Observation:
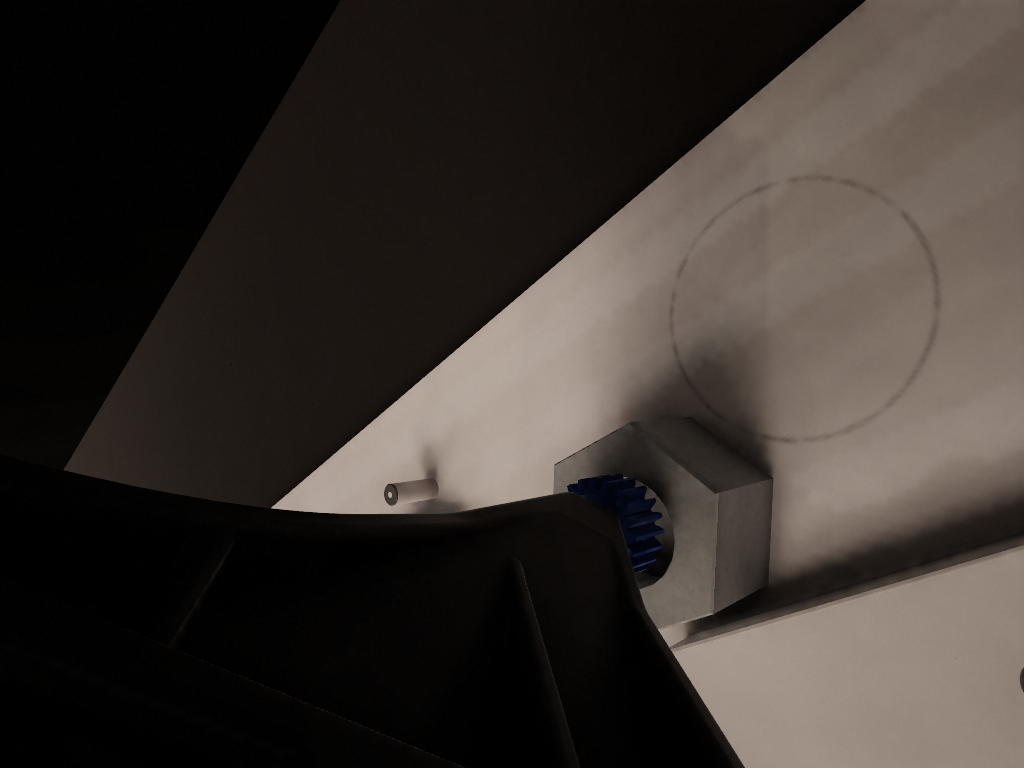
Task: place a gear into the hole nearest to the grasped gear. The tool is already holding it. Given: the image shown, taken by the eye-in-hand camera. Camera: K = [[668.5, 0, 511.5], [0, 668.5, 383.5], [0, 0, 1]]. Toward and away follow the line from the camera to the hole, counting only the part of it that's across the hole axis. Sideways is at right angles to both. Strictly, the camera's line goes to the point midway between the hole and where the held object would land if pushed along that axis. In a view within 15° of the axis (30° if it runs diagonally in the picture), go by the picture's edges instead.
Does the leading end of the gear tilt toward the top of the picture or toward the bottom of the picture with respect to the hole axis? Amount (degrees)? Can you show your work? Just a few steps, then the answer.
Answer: Leading end at (620, 523)
10 mm back along its center line: (593, 530)
If it were straight, that would be at (594, 531)
The difference has a component of 0.8 px toward the top of the picture
At about 4.83 px/mm, that's 0.8 / 4.83 = 0.2 mm
Its tail end leans asin(0.2 / 10) = 1° that way, so its leading end points toward the bottom of the picture
Answer: Down, 1°
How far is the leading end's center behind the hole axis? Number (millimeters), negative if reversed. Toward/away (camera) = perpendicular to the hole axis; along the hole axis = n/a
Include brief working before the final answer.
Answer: Leading end at (620, 523), hole at (624, 532)
Gap along the axis ≈ 4.4 mm
Pushed straight in, it lands at (631, 520)
Its miss has a component of 10.2 px toward the viewer
Scale that way ≈ 3.57 px/mm
Offset = 10.2 / 3.57 = 2.9 mm
Answer: -2.9
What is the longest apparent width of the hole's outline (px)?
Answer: 115 px
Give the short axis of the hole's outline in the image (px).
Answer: 90 px
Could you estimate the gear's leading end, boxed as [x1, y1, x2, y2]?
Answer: [582, 474, 664, 573]
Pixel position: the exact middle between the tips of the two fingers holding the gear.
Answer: (564, 533)
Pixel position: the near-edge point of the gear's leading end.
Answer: (661, 511)
